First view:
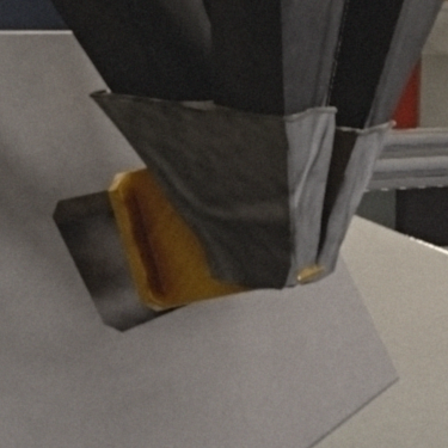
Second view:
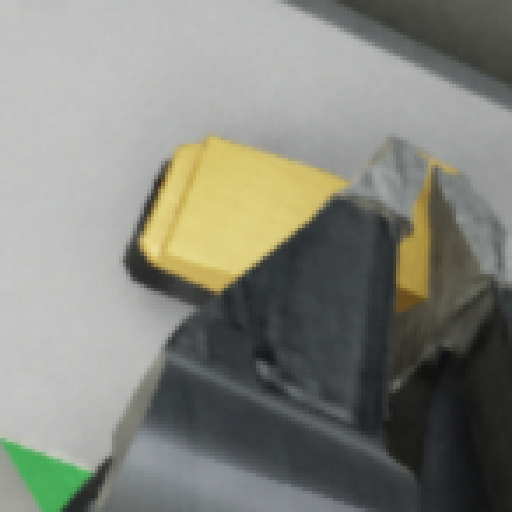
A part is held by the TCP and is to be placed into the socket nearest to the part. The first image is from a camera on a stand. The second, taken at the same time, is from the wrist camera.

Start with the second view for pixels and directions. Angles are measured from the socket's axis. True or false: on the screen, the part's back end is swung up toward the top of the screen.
True
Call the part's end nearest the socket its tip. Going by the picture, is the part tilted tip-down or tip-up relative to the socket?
tip-down
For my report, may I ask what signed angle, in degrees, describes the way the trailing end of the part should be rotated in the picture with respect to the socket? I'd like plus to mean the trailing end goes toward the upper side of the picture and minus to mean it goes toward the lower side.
-10°
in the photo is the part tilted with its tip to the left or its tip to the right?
left
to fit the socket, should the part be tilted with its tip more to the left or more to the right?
right
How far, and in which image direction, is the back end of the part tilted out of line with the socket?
6° to the right
